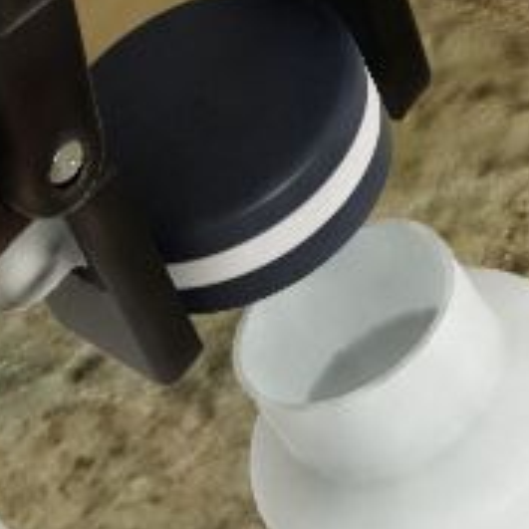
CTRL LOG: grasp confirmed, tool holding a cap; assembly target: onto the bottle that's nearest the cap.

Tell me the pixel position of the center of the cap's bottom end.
(237, 187)
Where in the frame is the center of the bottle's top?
(340, 312)
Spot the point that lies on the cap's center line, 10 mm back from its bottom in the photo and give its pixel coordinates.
(206, 131)
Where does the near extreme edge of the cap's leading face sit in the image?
(302, 282)
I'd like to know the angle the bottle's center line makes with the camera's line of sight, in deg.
50 degrees
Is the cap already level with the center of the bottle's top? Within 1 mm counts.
no
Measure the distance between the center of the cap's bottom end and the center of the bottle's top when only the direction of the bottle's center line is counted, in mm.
23.1 mm
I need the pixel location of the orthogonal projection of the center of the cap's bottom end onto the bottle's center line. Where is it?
(254, 192)
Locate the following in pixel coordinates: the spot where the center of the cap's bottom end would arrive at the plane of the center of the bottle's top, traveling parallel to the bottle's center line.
(323, 306)
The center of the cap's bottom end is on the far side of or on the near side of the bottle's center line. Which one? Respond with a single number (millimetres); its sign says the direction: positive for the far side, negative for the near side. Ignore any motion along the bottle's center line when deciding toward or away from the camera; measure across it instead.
3.0
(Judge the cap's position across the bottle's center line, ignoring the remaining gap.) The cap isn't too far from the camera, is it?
Yes, it is.
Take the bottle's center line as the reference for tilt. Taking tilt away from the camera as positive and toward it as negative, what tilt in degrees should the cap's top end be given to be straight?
+7°
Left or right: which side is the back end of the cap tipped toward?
Right
